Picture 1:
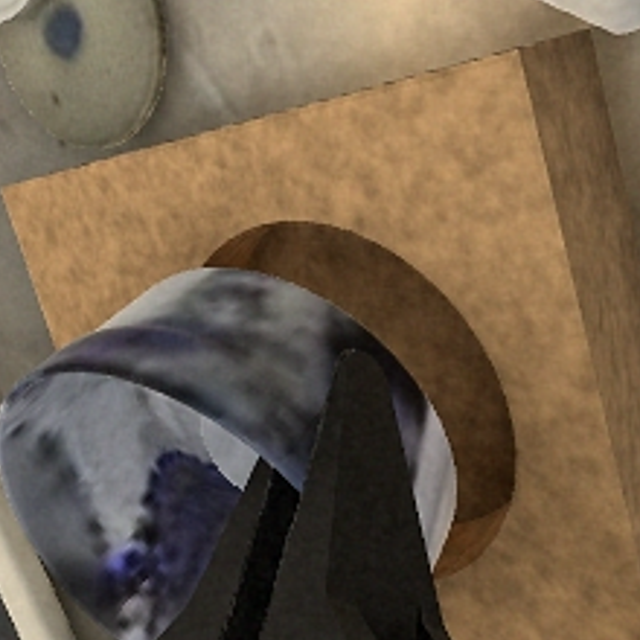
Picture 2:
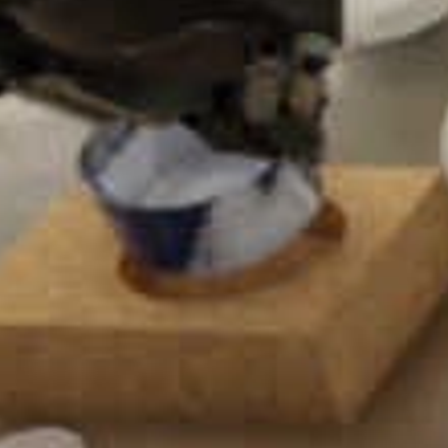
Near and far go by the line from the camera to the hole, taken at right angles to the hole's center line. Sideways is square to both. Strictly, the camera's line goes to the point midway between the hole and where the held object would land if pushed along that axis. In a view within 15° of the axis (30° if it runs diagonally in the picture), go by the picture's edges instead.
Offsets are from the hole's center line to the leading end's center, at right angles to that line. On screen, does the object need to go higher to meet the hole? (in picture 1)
No
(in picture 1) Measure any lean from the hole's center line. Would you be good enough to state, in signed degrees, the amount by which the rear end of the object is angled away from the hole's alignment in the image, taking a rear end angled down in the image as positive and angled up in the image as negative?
+10°
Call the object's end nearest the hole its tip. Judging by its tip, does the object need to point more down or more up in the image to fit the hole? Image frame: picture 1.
down
